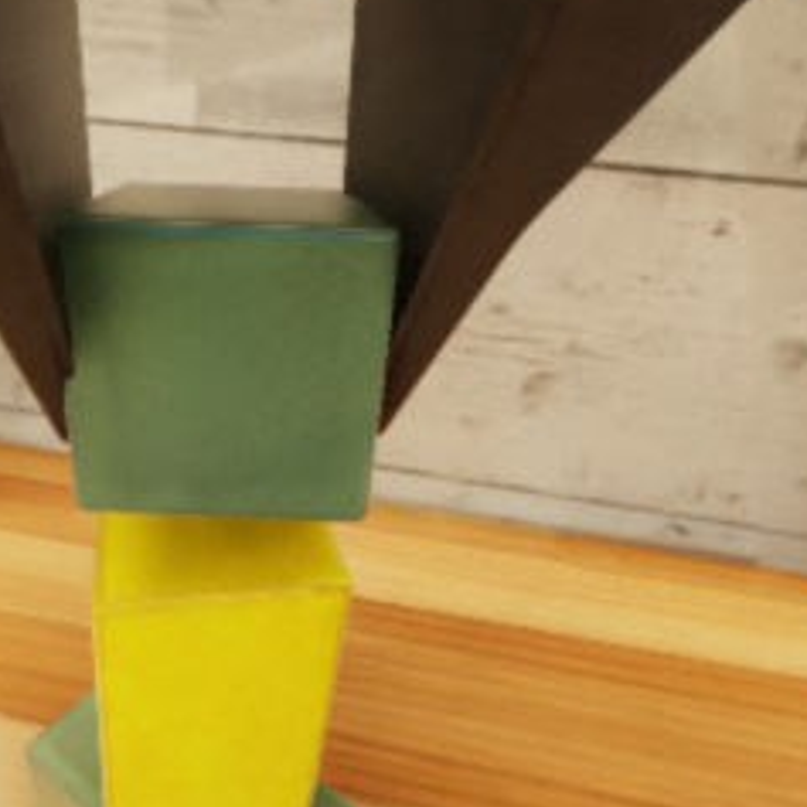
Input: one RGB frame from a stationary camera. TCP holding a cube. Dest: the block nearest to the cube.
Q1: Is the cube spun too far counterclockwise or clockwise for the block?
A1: Clockwise
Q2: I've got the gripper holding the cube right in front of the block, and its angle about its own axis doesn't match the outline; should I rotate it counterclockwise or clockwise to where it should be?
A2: Rotate it 12° counterclockwise.
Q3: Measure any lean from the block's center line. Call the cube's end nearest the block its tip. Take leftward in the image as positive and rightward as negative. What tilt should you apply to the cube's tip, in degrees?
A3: 2°
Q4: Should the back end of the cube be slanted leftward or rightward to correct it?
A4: It should be slanted rightward.
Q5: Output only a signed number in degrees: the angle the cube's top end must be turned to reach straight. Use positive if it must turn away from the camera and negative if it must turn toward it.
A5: -5
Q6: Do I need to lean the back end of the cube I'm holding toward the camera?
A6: Yes.
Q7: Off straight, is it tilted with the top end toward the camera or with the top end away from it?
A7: Top away
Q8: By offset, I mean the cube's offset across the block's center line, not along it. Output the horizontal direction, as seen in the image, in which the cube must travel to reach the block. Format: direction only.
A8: left
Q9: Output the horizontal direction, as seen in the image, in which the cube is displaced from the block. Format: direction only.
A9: right
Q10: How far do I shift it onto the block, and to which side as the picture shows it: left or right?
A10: 2 mm to the left
